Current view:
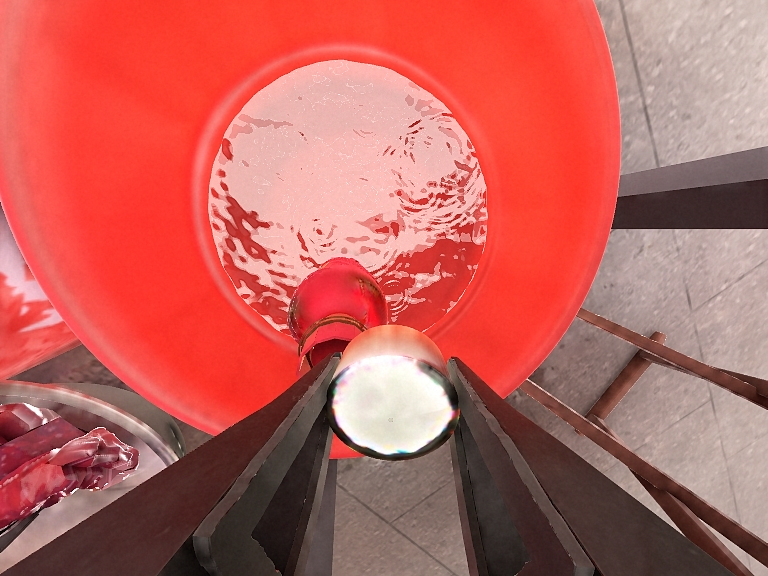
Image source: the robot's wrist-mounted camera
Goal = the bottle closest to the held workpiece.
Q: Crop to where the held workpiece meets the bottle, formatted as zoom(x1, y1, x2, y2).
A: zoom(240, 200, 540, 500)
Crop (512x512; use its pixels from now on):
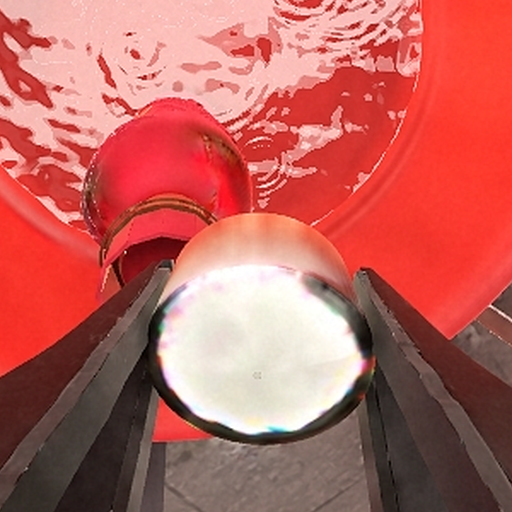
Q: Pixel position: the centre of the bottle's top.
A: [164, 292]
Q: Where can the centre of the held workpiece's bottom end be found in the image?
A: [259, 291]
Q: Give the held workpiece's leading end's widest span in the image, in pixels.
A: 178
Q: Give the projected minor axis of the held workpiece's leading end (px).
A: 149
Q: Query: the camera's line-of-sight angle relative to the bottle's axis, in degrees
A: 34.9
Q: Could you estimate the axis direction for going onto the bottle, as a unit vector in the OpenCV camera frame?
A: [-0.15, -0.25, 0.96]
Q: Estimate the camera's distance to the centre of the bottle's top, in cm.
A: 12.7 cm
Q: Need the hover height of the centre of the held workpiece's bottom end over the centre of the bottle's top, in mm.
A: 21.4
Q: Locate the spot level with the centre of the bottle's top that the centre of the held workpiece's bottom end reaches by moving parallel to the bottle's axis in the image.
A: [246, 249]
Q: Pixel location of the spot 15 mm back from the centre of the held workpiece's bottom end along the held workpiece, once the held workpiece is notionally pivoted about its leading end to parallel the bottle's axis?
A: [272, 333]
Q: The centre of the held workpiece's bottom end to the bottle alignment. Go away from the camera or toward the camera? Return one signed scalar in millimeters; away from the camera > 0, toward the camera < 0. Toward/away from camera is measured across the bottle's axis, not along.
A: 11.0
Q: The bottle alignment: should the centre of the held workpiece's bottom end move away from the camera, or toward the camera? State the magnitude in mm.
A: 11.0 mm away
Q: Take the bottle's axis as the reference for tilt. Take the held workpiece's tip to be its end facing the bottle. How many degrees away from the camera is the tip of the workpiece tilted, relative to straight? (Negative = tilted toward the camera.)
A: -2.3°
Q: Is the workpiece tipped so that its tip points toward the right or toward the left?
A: Its tip points toward the right.
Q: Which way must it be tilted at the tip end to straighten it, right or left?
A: left
